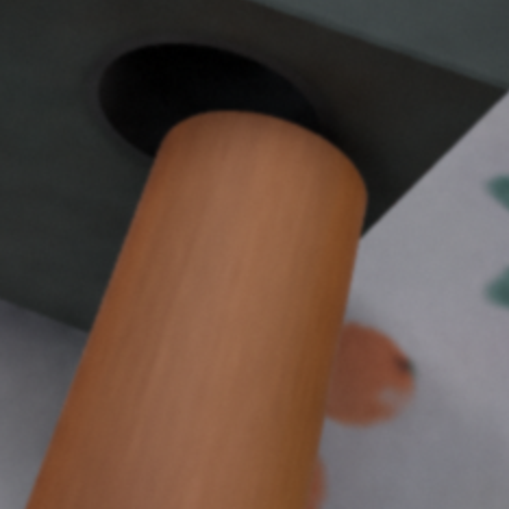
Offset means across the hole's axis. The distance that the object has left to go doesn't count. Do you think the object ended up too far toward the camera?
No
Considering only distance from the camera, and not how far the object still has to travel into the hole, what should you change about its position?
Move it closer to the camera
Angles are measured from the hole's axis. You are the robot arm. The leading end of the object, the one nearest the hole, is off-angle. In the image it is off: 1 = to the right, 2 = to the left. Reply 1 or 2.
1
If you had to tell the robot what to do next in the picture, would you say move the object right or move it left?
I'd say move it left.
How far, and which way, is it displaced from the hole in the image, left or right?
9 mm right
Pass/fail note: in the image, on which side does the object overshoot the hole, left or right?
Right
